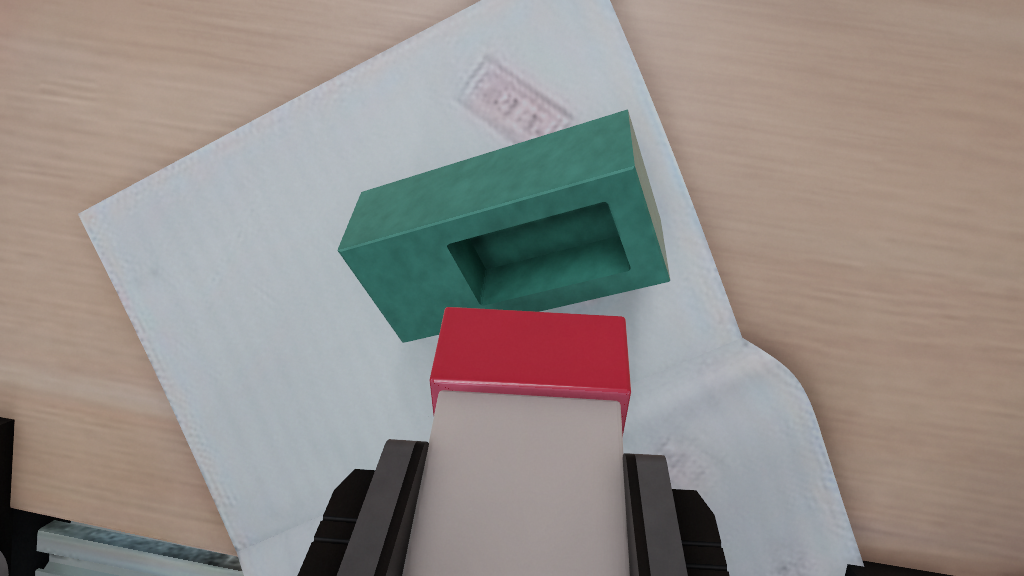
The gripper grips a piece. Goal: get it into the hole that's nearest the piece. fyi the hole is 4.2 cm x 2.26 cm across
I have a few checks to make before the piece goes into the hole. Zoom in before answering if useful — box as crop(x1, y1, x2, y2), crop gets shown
crop(230, 46, 760, 576)
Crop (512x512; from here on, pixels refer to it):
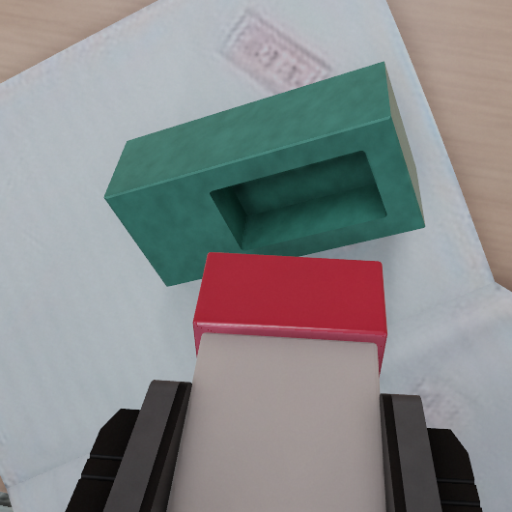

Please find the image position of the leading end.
(293, 284)

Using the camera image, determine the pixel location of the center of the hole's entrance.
(298, 204)

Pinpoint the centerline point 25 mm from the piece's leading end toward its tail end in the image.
(287, 375)

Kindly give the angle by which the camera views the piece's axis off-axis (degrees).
46

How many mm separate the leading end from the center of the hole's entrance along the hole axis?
31 mm

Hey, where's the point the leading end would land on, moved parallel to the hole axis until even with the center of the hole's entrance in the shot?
(298, 197)

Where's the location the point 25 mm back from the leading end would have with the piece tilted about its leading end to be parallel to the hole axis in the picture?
(287, 377)

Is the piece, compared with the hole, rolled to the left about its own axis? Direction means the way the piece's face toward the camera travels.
No

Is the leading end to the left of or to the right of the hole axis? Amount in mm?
0 mm

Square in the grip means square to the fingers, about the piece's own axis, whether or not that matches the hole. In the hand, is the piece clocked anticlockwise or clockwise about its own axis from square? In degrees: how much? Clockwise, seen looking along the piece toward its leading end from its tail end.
1° clockwise

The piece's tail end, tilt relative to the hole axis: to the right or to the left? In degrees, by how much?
0°

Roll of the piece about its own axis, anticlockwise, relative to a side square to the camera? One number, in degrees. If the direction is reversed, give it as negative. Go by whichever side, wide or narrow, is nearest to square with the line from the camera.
1

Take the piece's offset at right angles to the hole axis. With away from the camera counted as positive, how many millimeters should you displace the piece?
2 mm
